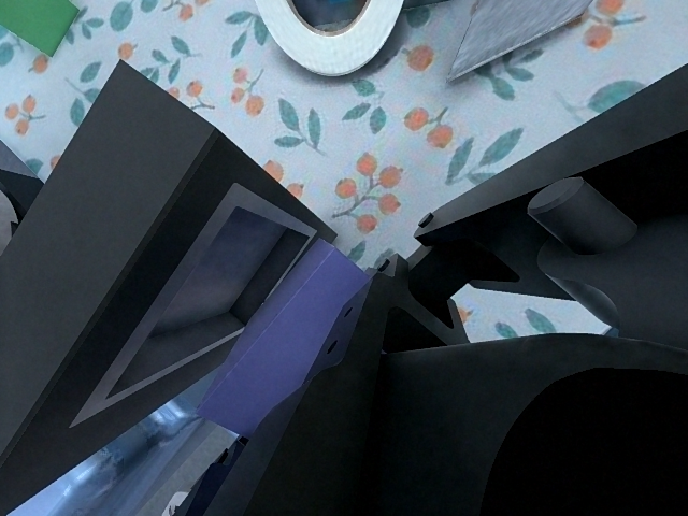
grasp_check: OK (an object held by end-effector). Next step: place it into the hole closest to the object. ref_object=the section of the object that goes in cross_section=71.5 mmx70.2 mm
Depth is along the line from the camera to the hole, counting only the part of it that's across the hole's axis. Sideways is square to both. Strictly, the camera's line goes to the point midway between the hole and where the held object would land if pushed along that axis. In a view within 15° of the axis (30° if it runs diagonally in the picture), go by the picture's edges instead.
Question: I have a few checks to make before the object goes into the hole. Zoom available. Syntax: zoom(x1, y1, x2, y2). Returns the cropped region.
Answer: zoom(0, 30, 410, 440)
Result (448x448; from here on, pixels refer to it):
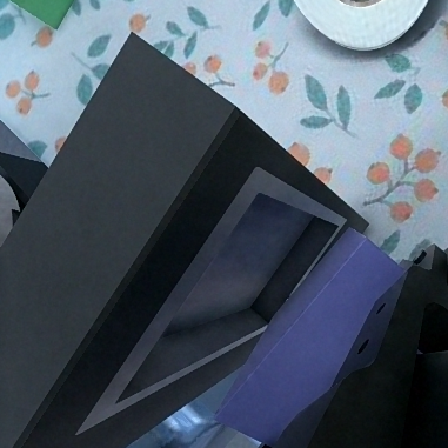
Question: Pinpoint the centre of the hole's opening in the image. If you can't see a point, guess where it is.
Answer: (266,284)
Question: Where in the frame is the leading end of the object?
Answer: (303,289)
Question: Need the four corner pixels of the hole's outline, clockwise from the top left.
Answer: (258,191), (339,226), (269,323), (112,407)
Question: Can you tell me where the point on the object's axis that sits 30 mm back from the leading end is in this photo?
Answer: (354,325)
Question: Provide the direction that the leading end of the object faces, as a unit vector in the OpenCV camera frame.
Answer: [-0.74, -0.63, -0.24]
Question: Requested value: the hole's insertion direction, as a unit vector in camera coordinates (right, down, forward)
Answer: [-0.80, -0.59, 0.11]
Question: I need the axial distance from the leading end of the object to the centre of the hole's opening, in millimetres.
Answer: 15 mm
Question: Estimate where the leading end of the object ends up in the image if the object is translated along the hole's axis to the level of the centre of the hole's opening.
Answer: (279,269)
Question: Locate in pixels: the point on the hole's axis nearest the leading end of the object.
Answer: (290,304)
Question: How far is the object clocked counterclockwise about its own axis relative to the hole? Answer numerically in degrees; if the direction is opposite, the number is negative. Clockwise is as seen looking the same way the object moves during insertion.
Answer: -4
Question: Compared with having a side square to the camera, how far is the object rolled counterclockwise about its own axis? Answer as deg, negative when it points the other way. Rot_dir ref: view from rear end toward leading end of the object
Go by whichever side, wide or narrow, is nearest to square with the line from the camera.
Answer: +19
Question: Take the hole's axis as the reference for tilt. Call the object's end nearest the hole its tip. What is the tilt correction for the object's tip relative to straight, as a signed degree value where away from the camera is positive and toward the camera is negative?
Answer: +20°
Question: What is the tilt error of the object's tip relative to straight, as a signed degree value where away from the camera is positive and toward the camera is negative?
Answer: -20°
